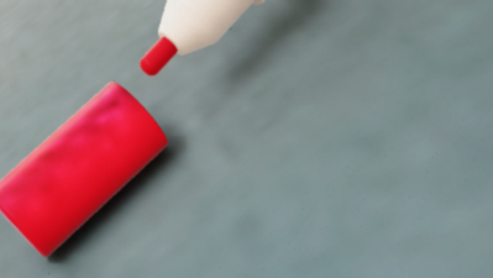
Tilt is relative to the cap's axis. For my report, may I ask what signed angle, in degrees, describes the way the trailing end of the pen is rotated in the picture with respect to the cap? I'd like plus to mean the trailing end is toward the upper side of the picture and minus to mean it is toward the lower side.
+5°

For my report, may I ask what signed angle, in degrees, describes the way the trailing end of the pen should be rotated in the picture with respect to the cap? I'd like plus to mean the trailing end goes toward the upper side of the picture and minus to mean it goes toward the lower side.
-5°

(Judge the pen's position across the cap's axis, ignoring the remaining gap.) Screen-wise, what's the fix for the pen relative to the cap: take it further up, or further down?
Take it further down on the screen.

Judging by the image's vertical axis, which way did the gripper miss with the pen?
Up

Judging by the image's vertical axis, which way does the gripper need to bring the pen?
Down

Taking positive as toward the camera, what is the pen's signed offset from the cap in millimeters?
+4.1 mm

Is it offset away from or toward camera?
Toward
